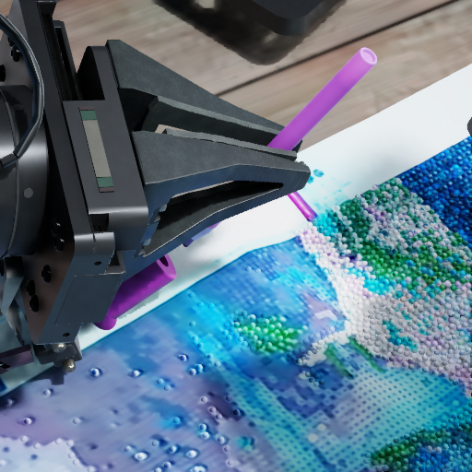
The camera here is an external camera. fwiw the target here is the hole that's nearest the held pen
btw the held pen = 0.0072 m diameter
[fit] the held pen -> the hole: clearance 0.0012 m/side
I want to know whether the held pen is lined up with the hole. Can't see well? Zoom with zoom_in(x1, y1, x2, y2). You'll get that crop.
zoom_in(130, 210, 230, 310)
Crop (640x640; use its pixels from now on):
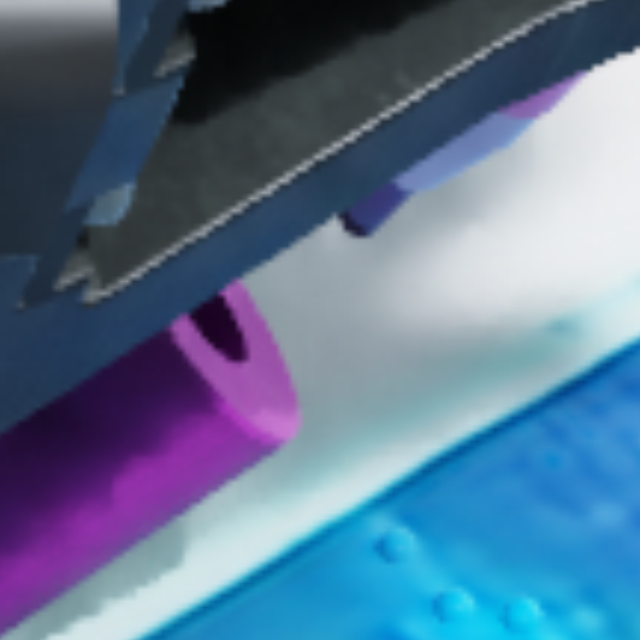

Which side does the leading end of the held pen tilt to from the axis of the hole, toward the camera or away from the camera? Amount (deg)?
away, 29 degrees

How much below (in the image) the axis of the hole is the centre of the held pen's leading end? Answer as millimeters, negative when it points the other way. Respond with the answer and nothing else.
1.6

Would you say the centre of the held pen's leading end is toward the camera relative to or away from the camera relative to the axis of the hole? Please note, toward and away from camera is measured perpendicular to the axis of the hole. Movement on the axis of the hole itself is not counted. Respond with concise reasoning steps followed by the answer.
Leading end at (353, 222), hole at (197, 294)
Gap along the axis ≈ 12.7 mm
Pushed straight in, it lands at (177, 341)
Its miss has a component of 42.7 px toward the camera
Scale that way ≈ 4.5 px/mm
Offset = 42.7 / 4.5 = 9.5 mm
Answer: toward

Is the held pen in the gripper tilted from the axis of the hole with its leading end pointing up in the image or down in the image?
down

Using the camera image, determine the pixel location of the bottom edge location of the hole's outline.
(244, 363)

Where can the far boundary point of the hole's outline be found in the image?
(215, 283)

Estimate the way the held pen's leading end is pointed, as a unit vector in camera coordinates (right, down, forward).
[-0.53, 0.53, 0.65]

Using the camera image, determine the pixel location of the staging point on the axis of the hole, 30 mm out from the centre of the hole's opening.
(612, 14)

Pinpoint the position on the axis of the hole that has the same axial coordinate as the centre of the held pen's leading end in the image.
(371, 177)

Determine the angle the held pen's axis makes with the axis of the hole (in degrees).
30 degrees
